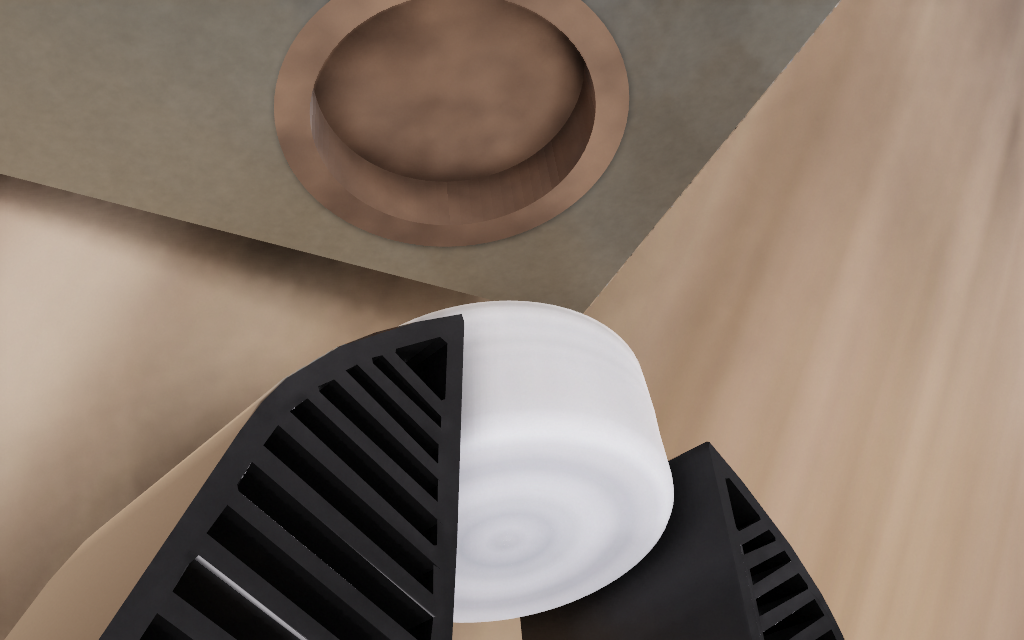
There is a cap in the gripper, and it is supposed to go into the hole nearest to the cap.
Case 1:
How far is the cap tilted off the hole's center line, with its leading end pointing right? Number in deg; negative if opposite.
-3
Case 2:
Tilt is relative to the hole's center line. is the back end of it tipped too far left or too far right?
right
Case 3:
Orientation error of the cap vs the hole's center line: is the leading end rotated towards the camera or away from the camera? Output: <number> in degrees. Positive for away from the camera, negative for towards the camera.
5
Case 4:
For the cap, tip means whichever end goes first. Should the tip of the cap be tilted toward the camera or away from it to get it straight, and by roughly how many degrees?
Toward the camera, 5°
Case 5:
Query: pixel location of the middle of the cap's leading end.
(484, 418)
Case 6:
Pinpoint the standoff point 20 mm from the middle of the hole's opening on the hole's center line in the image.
(468, 249)
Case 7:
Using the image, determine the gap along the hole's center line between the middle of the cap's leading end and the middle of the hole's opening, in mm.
34.9
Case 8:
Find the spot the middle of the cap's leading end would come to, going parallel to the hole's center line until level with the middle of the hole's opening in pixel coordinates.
(458, 175)
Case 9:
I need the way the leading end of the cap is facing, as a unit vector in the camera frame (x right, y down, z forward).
[-0.16, -0.70, 0.70]
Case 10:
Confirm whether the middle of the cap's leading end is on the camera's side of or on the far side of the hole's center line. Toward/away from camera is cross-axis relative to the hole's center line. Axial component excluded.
far side
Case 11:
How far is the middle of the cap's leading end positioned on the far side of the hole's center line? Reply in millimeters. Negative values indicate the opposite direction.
7.9
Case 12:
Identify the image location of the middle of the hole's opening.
(454, 122)
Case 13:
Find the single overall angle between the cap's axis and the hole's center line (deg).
6
